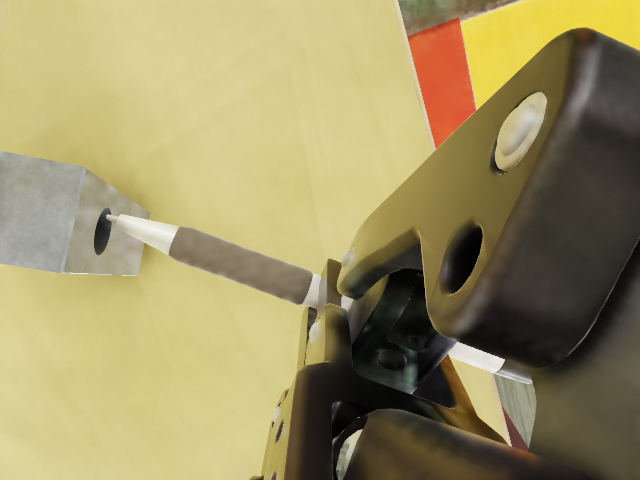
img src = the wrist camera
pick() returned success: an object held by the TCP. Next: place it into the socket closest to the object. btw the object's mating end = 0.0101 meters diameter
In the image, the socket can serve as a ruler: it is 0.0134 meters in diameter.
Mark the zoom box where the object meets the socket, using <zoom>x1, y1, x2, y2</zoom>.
<zoom>40, 120, 250, 330</zoom>
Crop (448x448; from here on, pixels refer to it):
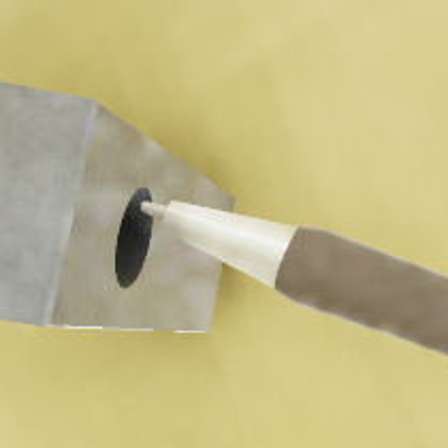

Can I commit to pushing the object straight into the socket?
Not yet. Swing the object's back end 10 deg up in the image, pivoting on its leading end. Move the object 4.1 mm down in the image and 6.9 mm away from the camera. Then slide it straight in.

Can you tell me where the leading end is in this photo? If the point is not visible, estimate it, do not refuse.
(142, 206)

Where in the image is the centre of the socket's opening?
(135, 237)

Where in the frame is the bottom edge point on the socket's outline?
(125, 288)

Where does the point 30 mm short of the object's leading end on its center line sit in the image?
(373, 289)

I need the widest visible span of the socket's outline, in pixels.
104 px

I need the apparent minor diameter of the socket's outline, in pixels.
33 px

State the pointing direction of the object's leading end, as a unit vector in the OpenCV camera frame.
[-0.93, -0.35, -0.13]

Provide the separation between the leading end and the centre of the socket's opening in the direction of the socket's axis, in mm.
2.3 mm

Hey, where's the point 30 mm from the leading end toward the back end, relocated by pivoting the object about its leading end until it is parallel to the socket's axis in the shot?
(385, 248)

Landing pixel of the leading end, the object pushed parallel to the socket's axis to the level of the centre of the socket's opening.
(123, 202)

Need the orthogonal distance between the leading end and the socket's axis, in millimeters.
8.1 mm
